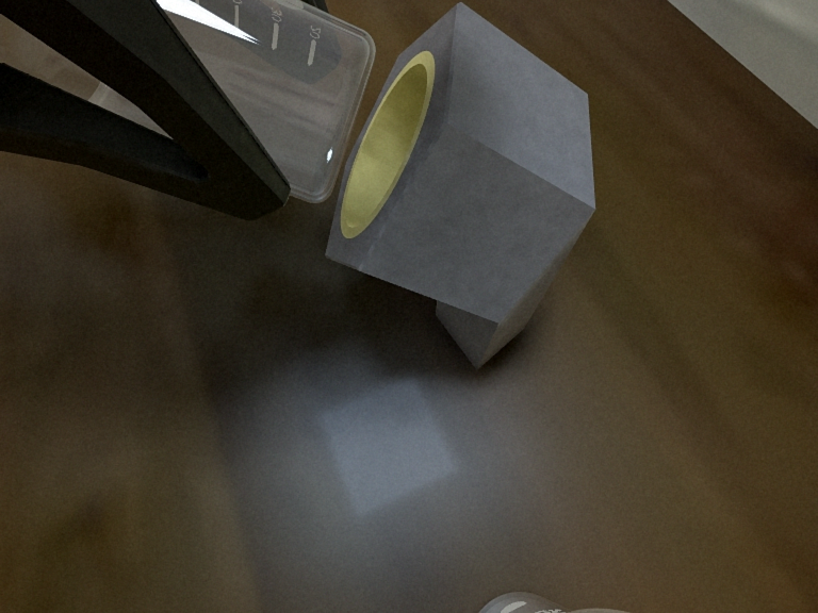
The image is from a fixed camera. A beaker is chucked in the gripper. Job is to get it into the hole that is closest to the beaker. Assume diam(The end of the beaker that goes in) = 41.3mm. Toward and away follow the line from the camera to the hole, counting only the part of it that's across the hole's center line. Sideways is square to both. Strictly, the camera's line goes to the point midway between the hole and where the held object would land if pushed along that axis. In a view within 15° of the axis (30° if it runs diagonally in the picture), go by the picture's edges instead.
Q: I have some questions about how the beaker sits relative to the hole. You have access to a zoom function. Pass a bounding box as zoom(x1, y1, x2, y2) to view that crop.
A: zoom(230, 0, 600, 370)
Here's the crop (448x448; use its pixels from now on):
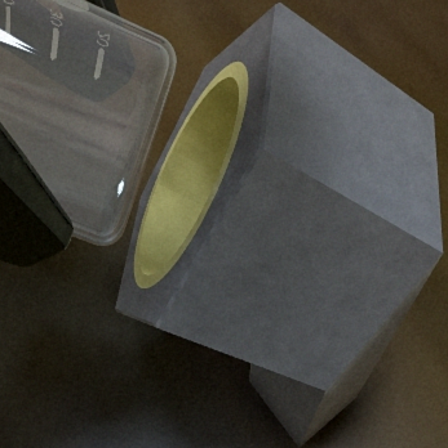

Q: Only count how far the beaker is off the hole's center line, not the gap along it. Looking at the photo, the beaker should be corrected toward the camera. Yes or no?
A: No

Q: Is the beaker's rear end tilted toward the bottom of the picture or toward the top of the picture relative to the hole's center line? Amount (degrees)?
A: 5 degrees down

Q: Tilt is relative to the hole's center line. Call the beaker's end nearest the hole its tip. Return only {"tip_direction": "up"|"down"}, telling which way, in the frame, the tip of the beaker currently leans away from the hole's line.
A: {"tip_direction": "up"}

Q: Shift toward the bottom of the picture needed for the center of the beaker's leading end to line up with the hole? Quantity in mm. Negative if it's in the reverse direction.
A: 1.1

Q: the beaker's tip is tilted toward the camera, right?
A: yes

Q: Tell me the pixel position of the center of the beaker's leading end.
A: (148, 155)

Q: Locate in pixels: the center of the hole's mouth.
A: (183, 179)

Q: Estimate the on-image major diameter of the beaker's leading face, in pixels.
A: 202

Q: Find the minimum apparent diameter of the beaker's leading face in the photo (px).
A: 1

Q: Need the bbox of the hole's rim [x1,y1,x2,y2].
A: [139, 77, 238, 274]

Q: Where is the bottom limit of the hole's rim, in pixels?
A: (142, 271)

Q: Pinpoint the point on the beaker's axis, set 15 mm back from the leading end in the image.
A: (76, 125)

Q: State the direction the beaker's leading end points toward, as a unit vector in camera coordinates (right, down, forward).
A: [0.93, 0.30, 0.23]

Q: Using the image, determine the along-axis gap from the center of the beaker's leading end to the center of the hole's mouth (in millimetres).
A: 9.1

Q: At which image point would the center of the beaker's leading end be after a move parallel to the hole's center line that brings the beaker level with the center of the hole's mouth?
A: (188, 175)
